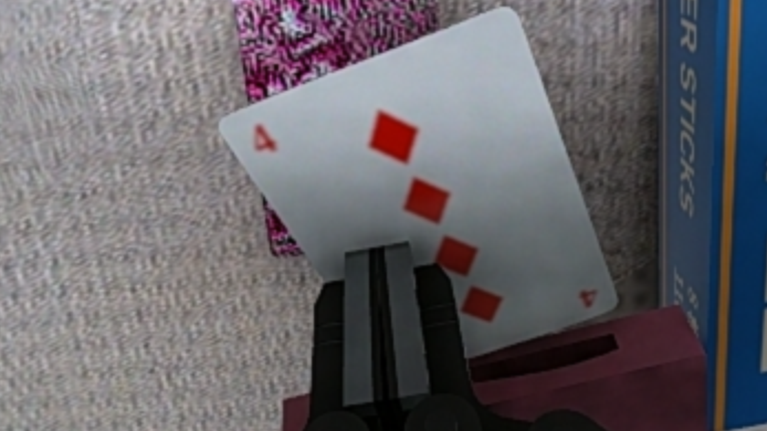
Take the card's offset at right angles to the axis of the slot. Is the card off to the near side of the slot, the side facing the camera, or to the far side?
far
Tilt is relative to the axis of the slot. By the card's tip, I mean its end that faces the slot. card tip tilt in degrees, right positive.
8
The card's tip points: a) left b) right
b
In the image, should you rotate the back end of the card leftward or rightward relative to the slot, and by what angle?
Rightward, 8°
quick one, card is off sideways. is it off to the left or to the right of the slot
to the right
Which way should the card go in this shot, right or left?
It should go left.
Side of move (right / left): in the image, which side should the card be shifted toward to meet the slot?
Left
